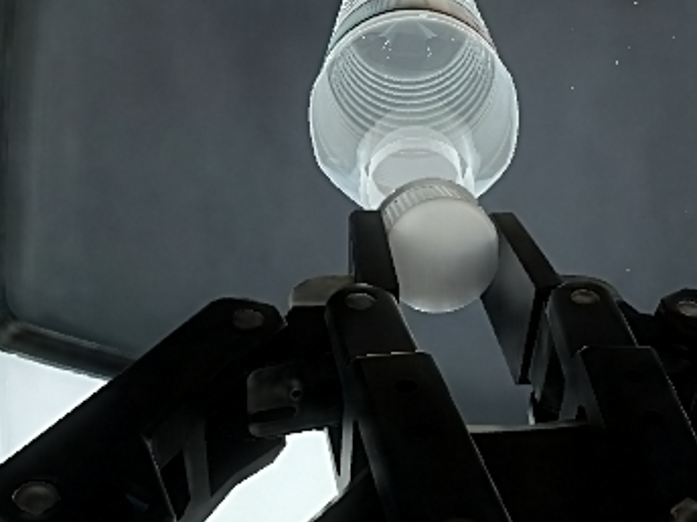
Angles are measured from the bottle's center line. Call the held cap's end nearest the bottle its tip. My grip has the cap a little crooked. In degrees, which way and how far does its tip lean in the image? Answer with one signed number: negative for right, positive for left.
10°

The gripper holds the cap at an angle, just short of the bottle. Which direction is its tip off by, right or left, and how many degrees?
Left, 10 degrees

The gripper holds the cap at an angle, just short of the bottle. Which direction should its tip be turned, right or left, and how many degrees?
Right, 10 degrees

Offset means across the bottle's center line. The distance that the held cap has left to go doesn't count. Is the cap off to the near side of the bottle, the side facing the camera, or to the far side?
far

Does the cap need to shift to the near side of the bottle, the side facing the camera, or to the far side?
near

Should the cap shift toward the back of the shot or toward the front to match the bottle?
Toward the front

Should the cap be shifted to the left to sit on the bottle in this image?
Yes

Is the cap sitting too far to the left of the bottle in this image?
No

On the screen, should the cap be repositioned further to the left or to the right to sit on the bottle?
It should be repositioned further to the left.

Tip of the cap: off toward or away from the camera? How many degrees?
Away, 13°

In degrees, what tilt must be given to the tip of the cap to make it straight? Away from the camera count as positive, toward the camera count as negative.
-13°
